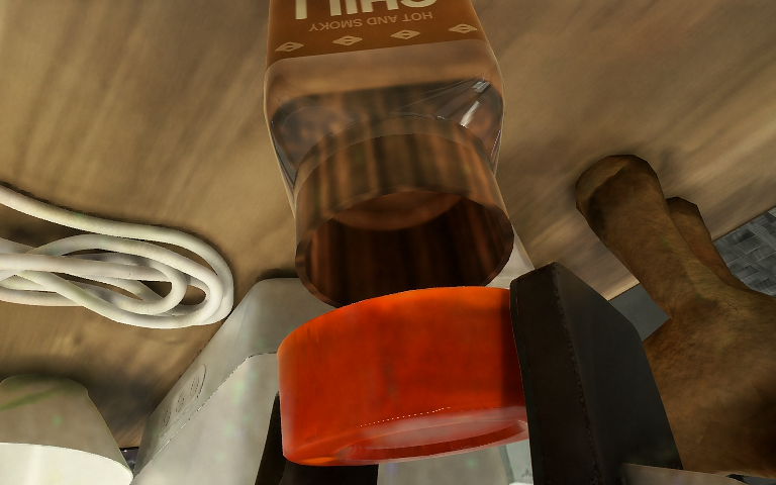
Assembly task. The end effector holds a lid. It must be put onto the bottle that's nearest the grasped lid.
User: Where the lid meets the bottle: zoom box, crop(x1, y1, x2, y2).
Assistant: crop(230, 40, 650, 460)
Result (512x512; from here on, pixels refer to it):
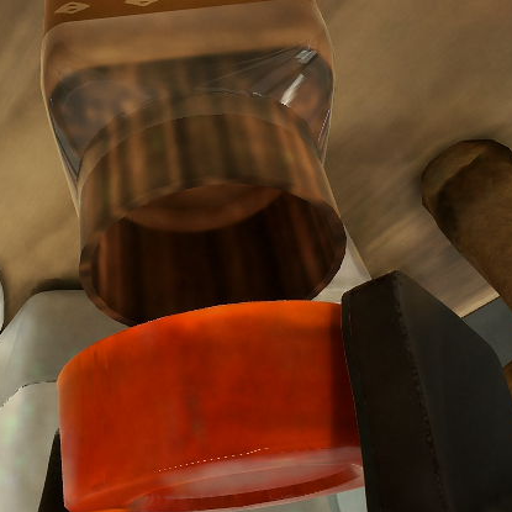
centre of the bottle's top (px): (213, 269)
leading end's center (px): (227, 370)
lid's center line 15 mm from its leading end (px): (246, 489)
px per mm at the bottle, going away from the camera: 4.2
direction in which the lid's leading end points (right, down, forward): [-0.12, -0.86, 0.49]
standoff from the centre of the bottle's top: 13.2 mm
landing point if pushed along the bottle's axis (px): (215, 289)

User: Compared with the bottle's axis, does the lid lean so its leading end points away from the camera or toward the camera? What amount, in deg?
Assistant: toward, 9°

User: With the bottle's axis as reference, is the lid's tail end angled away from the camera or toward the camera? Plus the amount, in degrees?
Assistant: away, 9°

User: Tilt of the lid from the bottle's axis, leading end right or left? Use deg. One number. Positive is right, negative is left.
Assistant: 0

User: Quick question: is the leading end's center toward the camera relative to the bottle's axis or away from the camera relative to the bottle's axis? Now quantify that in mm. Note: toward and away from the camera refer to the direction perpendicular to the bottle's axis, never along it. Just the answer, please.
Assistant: away, 5.1 mm

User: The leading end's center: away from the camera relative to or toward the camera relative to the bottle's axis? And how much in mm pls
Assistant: away, 5.1 mm
